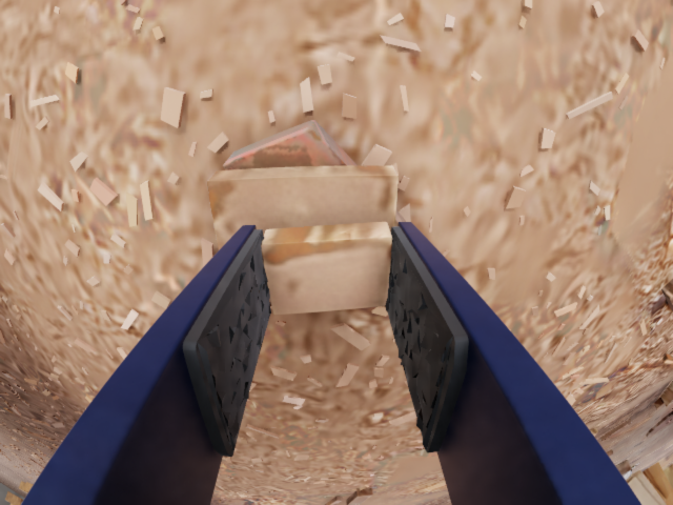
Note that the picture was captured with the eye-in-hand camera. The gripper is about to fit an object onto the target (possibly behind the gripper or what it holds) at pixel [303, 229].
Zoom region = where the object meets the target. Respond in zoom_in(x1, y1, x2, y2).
zoom_in(130, 30, 540, 440)
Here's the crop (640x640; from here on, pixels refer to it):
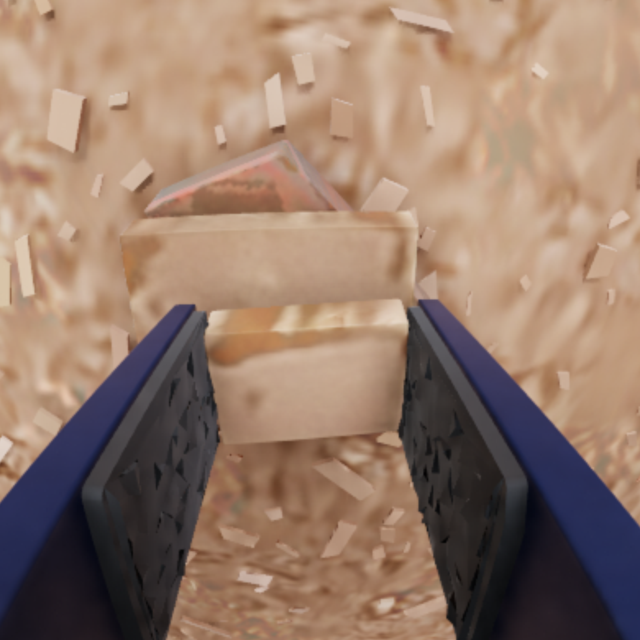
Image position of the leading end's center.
[308, 362]
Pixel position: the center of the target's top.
[269, 310]
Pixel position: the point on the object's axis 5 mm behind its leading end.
[308, 378]
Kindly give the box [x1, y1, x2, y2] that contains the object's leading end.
[207, 298, 401, 418]
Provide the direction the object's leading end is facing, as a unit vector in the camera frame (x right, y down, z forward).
[-0.02, -0.53, 0.85]
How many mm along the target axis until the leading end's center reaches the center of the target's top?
8.3 mm
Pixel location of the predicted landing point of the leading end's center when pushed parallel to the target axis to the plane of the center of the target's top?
[308, 337]
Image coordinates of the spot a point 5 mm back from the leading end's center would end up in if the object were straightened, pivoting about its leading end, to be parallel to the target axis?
[308, 379]
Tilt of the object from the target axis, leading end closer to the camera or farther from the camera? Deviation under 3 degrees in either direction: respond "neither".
neither
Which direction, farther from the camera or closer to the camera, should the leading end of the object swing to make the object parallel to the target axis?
closer
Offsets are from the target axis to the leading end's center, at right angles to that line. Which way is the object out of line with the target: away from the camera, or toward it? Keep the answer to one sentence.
It is out of line away from the camera.
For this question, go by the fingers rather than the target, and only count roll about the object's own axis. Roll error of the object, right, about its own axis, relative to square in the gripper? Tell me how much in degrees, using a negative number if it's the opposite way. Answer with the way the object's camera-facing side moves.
-3.0
